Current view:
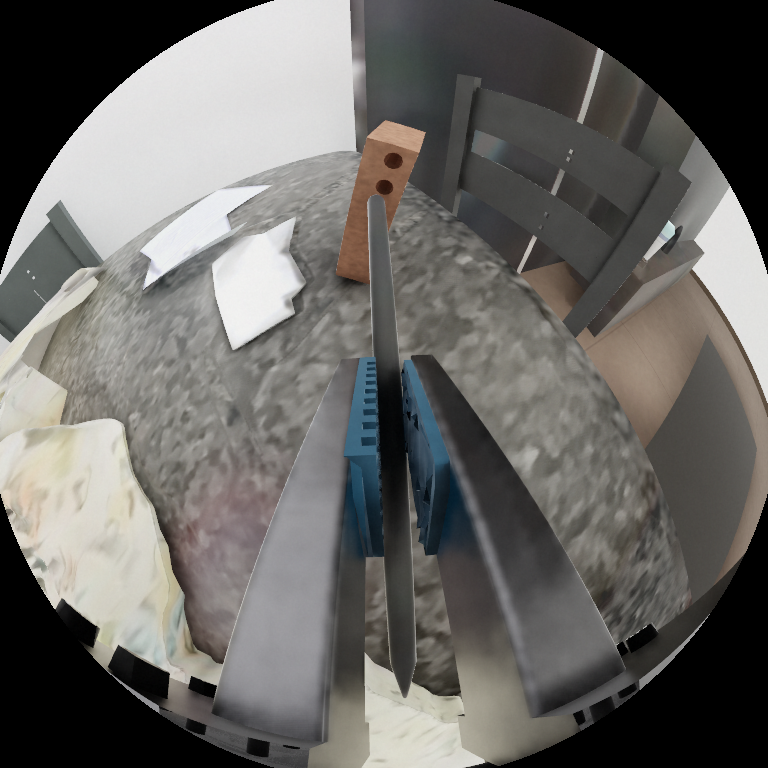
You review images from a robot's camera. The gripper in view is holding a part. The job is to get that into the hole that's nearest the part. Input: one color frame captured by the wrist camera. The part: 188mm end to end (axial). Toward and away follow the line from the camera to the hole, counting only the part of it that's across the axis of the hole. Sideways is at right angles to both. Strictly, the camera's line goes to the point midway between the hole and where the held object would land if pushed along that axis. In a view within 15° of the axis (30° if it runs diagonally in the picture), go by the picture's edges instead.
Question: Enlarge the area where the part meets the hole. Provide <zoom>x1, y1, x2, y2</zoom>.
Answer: <zoom>320, 160, 420, 260</zoom>
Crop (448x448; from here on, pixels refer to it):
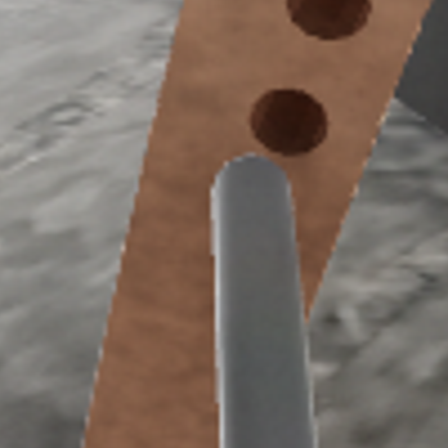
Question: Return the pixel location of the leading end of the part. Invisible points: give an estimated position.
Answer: x=250, y=177
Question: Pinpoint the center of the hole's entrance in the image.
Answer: x=288, y=122
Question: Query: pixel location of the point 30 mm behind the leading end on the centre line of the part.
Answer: x=263, y=368
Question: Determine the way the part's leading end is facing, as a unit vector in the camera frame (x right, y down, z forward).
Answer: [-0.05, -0.95, 0.31]
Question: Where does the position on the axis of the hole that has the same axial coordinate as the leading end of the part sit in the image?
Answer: x=253, y=198
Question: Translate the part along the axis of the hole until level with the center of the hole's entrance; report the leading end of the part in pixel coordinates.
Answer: x=286, y=104
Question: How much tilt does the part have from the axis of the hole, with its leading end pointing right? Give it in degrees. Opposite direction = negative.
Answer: -15
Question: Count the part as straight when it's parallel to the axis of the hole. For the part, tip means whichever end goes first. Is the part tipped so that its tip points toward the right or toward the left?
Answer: Its tip points toward the left.
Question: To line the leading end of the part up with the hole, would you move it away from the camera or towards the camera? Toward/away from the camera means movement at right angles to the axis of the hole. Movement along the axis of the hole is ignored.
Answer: Away
